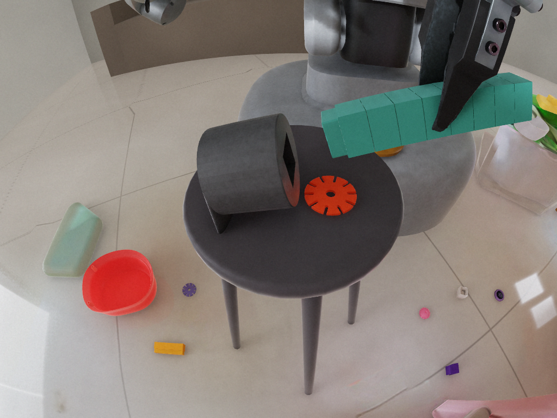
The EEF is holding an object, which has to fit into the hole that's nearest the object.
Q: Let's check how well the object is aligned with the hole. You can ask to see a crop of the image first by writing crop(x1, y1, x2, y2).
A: crop(150, 40, 410, 300)
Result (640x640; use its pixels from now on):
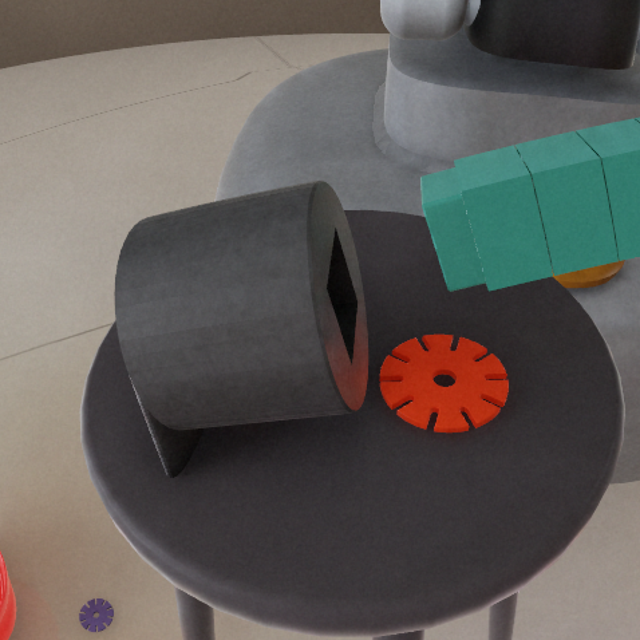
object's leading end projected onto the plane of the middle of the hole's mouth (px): (331, 247)

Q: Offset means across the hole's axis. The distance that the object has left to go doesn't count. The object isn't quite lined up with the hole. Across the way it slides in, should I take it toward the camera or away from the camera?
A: away
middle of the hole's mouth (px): (343, 295)
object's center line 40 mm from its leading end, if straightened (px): (632, 211)

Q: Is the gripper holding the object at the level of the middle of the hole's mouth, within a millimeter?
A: no
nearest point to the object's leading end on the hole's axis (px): (442, 282)
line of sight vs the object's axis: 86°

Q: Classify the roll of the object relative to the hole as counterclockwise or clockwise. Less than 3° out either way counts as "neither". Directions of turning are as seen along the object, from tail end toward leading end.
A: clockwise
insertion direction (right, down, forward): [-0.96, 0.10, 0.26]

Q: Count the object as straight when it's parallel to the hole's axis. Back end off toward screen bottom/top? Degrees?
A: Toward screen top, 7°
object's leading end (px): (434, 232)
